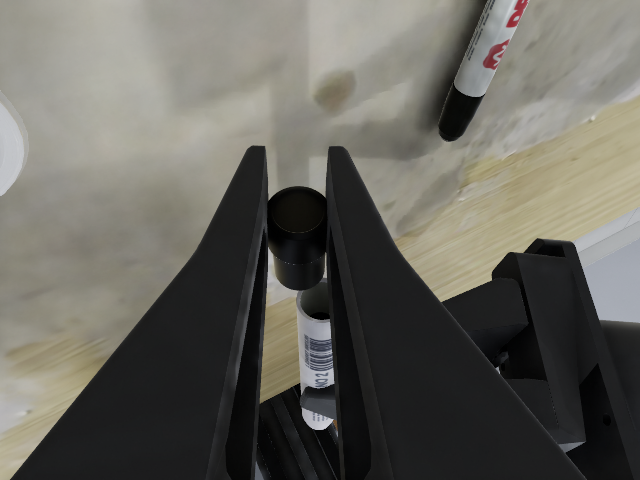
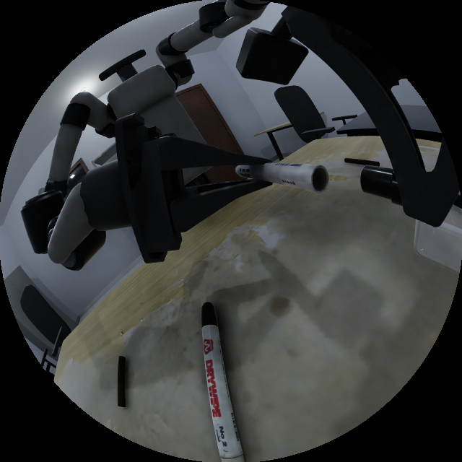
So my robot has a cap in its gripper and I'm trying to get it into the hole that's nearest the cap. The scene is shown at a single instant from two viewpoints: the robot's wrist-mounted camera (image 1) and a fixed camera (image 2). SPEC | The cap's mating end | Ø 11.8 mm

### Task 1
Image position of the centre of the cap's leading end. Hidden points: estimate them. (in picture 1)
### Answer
(299, 269)
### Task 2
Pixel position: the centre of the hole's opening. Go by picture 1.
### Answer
(322, 299)
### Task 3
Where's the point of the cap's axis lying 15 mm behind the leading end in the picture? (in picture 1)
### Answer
(298, 235)
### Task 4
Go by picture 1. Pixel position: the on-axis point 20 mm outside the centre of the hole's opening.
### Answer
(323, 260)
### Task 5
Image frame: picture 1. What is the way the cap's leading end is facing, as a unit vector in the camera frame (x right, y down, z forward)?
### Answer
[-0.02, 0.53, 0.84]
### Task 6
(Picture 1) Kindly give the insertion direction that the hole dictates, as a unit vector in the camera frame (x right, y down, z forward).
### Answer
[-0.01, 0.56, 0.83]
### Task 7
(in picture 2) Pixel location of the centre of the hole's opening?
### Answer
(320, 179)
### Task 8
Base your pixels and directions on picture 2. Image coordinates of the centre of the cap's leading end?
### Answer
(365, 178)
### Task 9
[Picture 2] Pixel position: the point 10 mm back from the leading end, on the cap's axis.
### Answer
(386, 183)
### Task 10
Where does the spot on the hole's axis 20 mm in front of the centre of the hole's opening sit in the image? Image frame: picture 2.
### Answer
(355, 186)
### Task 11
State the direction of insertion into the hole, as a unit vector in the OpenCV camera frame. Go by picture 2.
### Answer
[-0.31, -0.37, 0.88]
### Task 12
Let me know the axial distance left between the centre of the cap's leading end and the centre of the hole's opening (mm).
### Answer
22.1
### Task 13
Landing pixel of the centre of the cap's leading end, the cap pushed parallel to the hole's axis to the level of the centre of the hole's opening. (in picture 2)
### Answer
(327, 172)
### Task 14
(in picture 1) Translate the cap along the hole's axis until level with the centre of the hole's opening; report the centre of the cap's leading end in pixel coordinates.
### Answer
(301, 312)
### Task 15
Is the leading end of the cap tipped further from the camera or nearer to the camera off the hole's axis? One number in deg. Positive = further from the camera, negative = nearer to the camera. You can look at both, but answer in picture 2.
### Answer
0
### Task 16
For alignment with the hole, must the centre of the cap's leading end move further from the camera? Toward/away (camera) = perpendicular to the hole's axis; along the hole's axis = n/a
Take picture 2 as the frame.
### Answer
no
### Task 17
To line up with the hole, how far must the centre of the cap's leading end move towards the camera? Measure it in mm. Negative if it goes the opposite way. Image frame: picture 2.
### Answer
5.2
